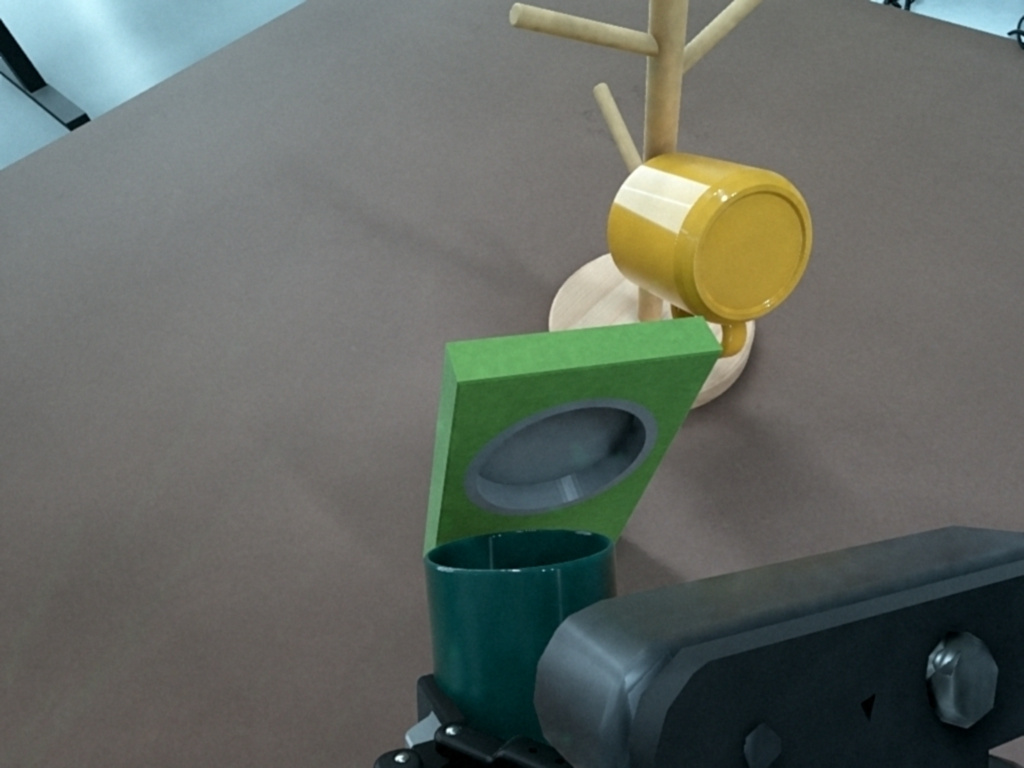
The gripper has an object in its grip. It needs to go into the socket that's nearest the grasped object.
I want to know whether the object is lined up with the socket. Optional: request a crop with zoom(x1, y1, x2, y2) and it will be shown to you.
zoom(130, 208, 690, 768)
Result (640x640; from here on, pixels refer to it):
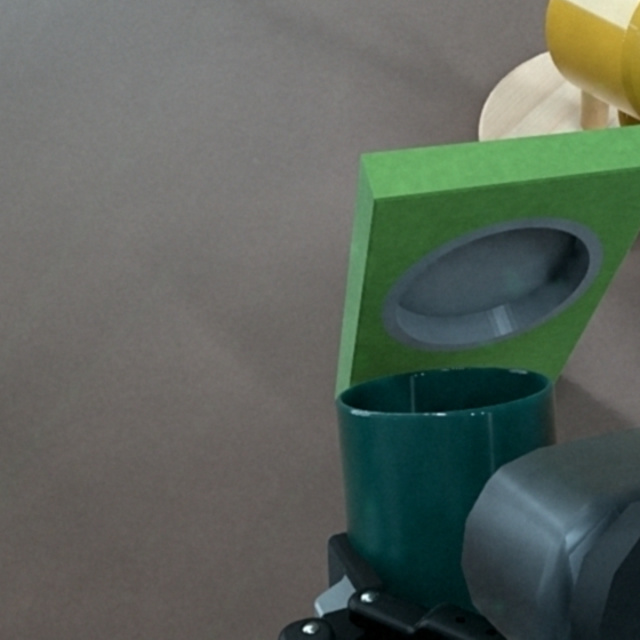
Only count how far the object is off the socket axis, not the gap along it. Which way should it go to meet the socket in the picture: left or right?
Right
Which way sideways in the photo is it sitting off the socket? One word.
left
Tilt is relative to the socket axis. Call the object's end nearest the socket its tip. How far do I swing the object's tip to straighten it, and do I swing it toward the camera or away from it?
34.5°, away from the camera
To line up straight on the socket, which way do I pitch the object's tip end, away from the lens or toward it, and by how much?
Away from the lens, 34.5°
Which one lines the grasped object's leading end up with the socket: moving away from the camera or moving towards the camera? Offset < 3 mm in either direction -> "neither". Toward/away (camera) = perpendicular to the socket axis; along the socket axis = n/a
Away
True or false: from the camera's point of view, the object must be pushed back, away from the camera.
True
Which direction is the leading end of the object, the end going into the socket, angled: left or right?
right
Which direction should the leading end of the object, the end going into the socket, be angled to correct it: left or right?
left
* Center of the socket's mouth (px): [494, 290]
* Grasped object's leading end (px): [444, 387]
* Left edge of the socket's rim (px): [398, 323]
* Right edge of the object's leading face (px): [552, 378]
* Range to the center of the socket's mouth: 30.3 cm
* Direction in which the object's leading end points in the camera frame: [-0.08, -1.00, 0.03]
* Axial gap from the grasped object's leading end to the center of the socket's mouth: 37 mm
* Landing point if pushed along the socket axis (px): [415, 293]
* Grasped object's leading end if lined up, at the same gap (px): [527, 379]
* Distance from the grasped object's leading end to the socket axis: 33 mm
